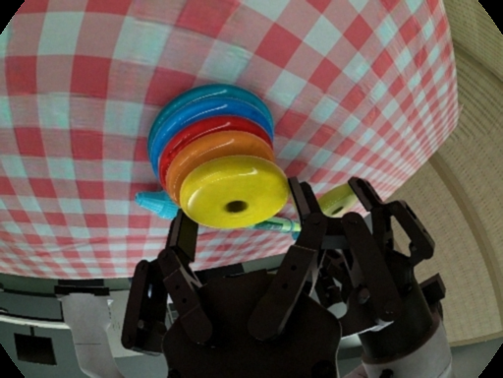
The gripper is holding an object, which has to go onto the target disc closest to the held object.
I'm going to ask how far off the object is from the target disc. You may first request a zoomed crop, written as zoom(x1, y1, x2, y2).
zoom(110, 60, 340, 290)
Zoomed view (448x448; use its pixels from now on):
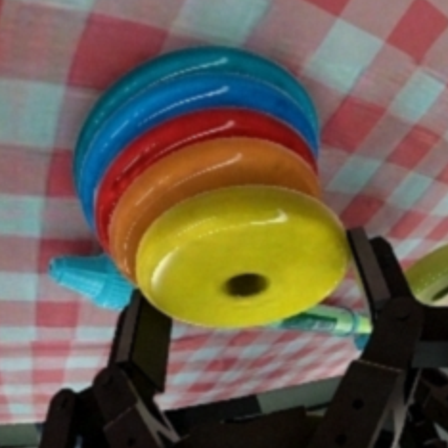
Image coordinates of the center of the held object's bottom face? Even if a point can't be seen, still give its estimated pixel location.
[241, 253]
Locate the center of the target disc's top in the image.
[223, 243]
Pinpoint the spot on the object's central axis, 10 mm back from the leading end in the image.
[244, 276]
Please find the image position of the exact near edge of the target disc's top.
[195, 169]
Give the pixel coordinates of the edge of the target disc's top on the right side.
[322, 207]
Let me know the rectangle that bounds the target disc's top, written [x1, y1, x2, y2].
[116, 160, 320, 300]
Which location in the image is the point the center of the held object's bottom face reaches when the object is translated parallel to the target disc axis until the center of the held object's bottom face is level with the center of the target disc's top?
[233, 231]
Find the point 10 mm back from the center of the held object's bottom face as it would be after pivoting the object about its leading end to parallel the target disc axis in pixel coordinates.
[250, 275]
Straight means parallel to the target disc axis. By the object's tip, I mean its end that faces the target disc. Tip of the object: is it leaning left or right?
Right.
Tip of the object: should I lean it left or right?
Left.
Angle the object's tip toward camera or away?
toward
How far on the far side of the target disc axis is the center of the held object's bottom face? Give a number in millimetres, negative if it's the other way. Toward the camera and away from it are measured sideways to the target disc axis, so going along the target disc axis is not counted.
-5.1
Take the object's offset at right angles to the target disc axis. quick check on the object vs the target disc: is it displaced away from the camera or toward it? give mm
toward the camera, 5.1 mm
